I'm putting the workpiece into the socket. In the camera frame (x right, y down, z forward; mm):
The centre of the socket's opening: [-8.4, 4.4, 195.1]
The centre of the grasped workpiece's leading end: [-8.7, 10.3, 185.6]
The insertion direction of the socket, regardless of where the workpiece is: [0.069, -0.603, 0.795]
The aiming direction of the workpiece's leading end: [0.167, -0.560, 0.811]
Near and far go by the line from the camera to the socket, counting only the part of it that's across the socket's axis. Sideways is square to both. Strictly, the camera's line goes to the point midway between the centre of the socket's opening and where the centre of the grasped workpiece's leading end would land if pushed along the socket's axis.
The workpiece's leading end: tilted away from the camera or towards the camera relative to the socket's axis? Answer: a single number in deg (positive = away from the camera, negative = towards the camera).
2
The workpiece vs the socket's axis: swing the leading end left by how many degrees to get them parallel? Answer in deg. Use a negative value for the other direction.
6
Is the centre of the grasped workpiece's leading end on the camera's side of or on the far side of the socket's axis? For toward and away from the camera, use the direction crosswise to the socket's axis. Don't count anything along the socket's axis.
Camera's side
